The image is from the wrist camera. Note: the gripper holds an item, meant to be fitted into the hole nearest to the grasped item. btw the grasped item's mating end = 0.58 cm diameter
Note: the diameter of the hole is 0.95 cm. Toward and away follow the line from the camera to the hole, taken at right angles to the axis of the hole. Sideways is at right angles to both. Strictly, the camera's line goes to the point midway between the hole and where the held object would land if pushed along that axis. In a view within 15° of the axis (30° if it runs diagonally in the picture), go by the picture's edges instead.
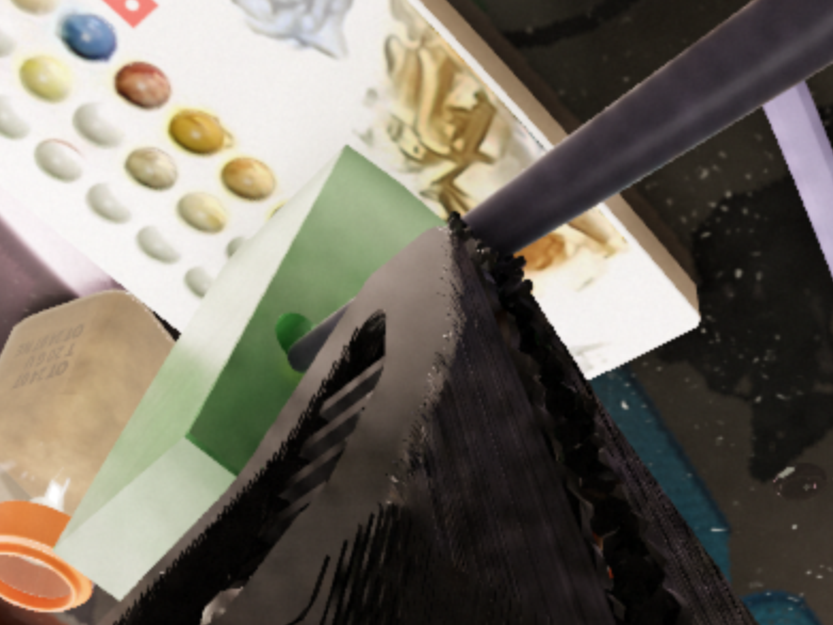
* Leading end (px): (296, 361)
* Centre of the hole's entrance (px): (301, 340)
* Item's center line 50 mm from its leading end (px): (537, 201)
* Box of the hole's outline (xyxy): [275, 312, 327, 367]
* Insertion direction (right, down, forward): [-0.61, 0.51, 0.61]
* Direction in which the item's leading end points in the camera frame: [-0.58, 0.39, 0.72]
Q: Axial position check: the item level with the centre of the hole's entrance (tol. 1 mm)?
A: Yes
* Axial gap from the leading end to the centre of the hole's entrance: 1 mm
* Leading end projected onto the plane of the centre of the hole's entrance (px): (294, 363)
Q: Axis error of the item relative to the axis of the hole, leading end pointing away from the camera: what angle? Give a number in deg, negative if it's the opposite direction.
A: 8
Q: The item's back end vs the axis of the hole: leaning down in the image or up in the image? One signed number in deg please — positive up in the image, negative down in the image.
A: -4
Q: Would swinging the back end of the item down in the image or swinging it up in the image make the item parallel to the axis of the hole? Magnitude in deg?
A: Up, 4°
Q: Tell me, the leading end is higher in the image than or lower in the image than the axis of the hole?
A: Lower
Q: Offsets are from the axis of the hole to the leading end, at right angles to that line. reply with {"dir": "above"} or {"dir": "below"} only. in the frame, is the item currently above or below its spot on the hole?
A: {"dir": "below"}
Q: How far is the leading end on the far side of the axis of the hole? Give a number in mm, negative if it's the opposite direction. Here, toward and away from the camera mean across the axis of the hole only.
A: -5
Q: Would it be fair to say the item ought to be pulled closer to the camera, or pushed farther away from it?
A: pushed
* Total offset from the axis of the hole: 5 mm
